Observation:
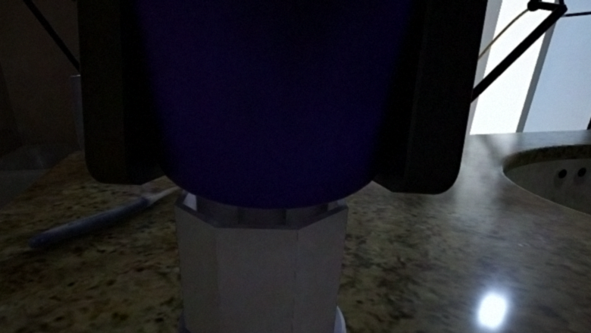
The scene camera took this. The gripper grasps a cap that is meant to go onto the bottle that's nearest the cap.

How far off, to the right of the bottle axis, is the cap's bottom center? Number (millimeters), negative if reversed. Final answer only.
0.9
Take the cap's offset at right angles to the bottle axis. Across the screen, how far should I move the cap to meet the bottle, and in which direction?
0.9 mm to the left
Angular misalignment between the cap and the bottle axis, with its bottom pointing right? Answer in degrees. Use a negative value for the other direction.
-1
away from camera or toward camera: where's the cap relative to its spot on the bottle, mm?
toward camera, 1.6 mm
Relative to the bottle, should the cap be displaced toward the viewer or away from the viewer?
Away from the viewer
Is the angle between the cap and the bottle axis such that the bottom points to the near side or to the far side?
Far side
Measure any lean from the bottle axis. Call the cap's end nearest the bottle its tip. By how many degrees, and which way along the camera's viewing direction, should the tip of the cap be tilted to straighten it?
10° toward the camera
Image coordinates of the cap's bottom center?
[266, 157]
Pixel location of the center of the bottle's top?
[261, 192]
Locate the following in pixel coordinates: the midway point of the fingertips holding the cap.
[262, 183]
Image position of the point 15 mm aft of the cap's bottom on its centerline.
[270, 63]
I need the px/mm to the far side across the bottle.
1.9
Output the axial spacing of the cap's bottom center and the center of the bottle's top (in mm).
7.1 mm
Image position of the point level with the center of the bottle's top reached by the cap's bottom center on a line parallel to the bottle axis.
[266, 196]
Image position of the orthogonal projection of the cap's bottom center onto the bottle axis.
[261, 154]
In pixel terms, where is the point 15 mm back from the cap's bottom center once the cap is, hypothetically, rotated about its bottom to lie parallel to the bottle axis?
[268, 61]
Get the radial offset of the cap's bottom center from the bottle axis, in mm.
1.8 mm
